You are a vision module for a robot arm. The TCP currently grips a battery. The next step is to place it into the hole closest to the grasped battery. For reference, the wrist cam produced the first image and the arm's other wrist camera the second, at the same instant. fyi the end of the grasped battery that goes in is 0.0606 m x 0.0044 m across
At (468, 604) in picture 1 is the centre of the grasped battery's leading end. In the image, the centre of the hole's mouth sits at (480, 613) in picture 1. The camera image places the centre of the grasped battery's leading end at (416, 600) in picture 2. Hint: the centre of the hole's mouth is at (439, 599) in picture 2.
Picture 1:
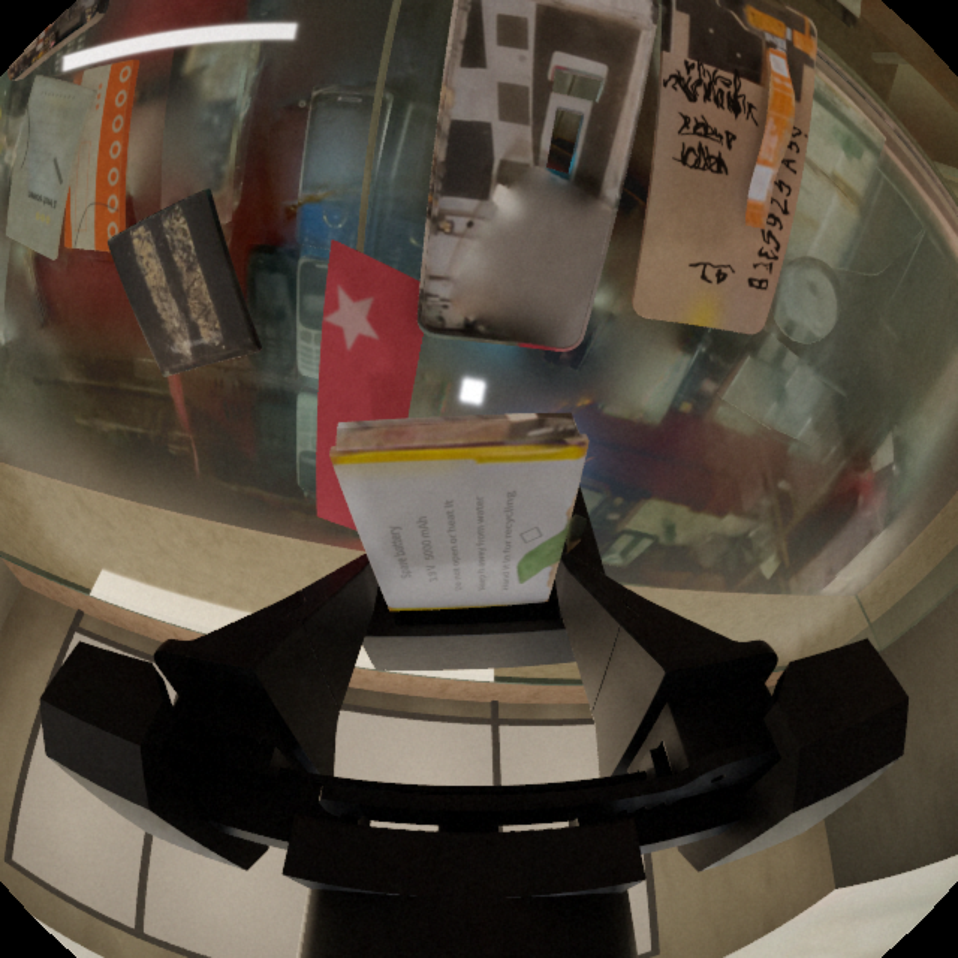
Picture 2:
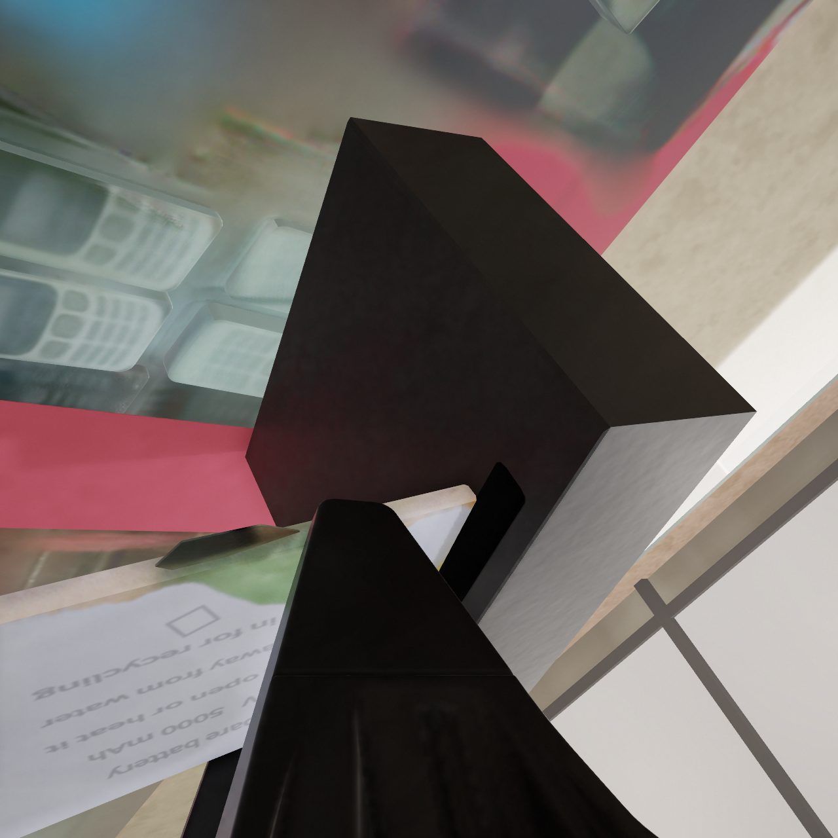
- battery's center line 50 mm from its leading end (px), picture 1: (463, 526)
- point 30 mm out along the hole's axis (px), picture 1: (479, 568)
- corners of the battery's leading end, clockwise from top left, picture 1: (392, 602), (544, 594), (545, 603), (391, 612)
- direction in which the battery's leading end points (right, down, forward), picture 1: [0.01, 0.68, 0.74]
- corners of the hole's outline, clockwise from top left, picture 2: (499, 457), (527, 498), (392, 711), (374, 673)
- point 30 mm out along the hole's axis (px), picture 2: (288, 634)
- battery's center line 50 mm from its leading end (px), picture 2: (150, 688)
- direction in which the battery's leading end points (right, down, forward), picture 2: [0.79, -0.13, 0.59]
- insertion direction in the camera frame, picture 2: [0.83, -0.07, 0.56]
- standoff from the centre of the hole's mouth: 1.7 mm
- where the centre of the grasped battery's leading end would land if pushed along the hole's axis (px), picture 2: (423, 598)
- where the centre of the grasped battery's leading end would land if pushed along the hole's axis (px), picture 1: (468, 606)
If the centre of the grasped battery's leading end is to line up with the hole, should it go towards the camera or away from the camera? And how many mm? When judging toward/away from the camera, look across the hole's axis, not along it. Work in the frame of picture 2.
towards, 5.3 mm
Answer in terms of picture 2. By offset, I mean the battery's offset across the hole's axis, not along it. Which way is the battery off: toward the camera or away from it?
Away from the camera, 5.3 mm.
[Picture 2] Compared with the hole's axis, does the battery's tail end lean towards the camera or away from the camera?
towards
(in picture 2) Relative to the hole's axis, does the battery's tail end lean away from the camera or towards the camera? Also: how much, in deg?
towards, 2 degrees
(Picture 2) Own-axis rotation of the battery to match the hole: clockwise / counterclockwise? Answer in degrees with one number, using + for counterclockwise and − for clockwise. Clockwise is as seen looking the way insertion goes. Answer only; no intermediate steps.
-1
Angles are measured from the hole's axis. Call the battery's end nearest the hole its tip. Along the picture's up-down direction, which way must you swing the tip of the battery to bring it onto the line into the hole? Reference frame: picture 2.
Downward
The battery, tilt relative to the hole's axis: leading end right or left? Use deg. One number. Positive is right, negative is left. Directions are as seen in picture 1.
0
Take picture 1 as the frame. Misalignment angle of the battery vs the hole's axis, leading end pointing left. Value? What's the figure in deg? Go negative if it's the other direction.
0
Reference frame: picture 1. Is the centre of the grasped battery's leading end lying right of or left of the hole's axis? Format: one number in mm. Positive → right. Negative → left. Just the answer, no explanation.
-4.3
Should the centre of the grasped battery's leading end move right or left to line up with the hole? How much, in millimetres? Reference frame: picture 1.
right, 4.3 mm
